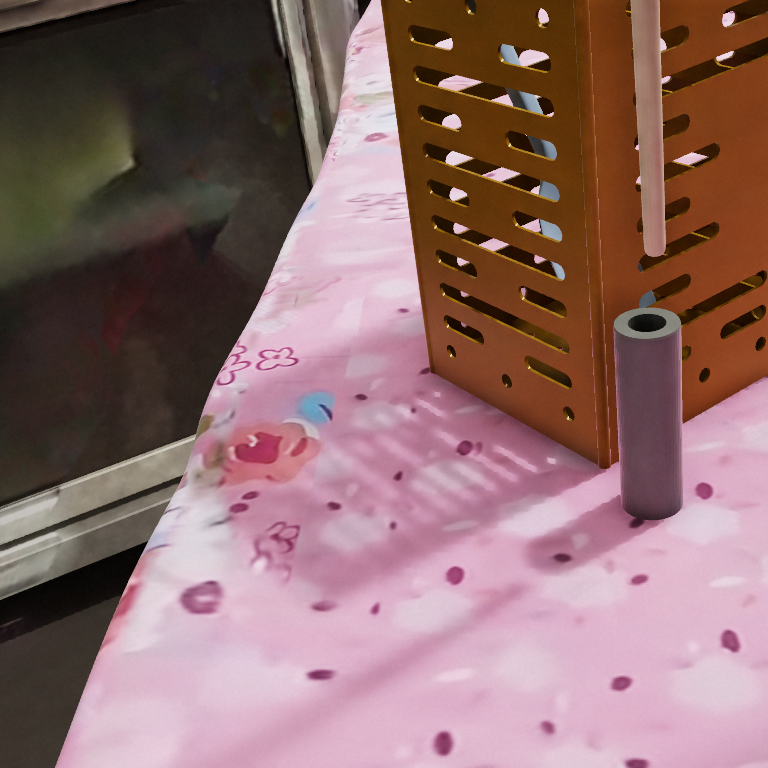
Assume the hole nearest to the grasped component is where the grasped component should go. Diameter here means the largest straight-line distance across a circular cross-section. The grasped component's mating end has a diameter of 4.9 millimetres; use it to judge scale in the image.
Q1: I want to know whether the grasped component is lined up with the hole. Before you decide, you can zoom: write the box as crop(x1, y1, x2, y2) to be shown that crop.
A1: crop(488, 120, 768, 400)
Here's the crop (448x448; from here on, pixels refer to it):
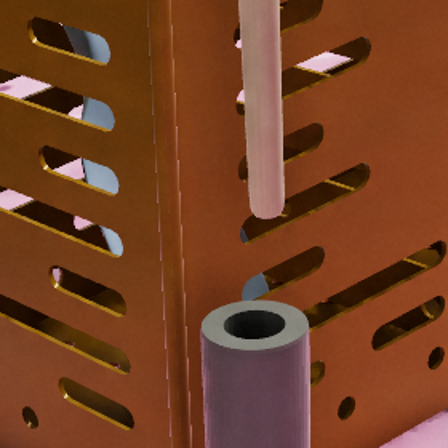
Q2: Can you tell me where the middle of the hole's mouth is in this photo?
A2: (254, 324)
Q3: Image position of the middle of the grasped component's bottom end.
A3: (267, 213)
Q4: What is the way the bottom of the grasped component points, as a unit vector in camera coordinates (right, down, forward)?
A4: [0.16, 0.81, 0.56]
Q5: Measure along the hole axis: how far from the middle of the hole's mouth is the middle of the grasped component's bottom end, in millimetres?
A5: 18.9 mm
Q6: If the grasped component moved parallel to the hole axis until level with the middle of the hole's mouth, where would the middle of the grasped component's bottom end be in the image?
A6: (270, 336)
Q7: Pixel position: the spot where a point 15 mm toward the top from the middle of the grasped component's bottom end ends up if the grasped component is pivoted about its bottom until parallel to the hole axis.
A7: (265, 109)
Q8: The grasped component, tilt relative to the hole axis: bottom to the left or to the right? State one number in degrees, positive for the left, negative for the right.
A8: -1
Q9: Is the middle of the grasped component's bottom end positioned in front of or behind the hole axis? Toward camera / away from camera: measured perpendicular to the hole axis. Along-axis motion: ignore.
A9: in front
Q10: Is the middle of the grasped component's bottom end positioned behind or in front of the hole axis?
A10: in front
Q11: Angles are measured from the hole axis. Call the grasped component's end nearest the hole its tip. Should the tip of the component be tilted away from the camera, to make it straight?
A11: No
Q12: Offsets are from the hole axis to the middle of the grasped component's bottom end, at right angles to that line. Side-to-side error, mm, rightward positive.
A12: 2.2 mm
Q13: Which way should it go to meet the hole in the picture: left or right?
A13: Left
